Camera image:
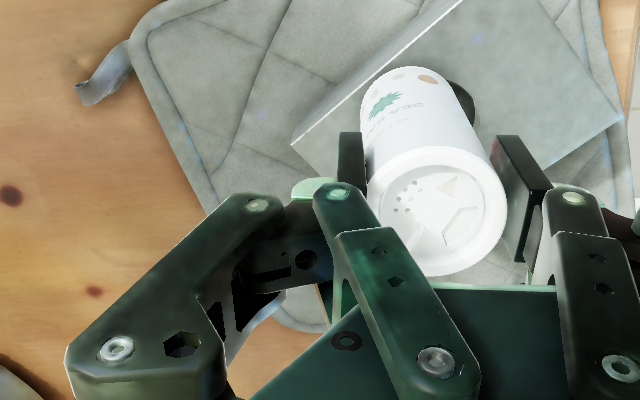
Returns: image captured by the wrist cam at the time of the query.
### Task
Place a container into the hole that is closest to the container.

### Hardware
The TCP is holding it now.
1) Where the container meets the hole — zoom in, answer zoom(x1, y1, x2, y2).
zoom(200, 0, 540, 340)
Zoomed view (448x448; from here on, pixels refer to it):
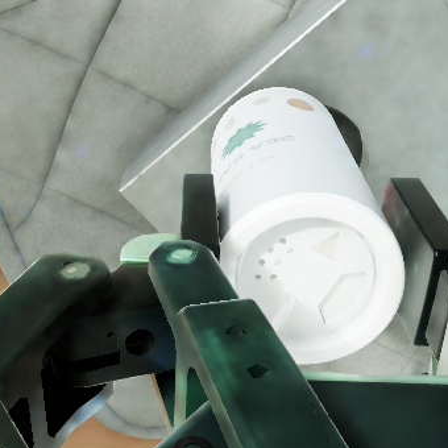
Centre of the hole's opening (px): [299, 168]
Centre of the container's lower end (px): [274, 149]
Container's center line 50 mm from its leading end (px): [289, 213]
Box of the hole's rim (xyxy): [231, 102, 368, 229]
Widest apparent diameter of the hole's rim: 139 px
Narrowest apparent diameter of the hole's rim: 126 px
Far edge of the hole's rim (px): [311, 228]
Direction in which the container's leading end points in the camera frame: [0.07, -0.47, 0.88]
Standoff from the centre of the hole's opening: 3.5 mm
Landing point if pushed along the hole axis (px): [274, 146]
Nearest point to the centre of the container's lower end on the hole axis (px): [300, 172]
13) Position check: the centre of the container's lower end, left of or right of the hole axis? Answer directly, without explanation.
Left
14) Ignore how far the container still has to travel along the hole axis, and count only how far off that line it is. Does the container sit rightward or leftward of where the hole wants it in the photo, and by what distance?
Leftward, 6.6 mm
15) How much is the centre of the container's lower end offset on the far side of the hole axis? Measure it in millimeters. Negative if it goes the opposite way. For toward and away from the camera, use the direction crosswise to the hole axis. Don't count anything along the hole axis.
-9.8
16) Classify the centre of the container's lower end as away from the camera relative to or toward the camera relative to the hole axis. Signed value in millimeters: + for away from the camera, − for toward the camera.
-9.8
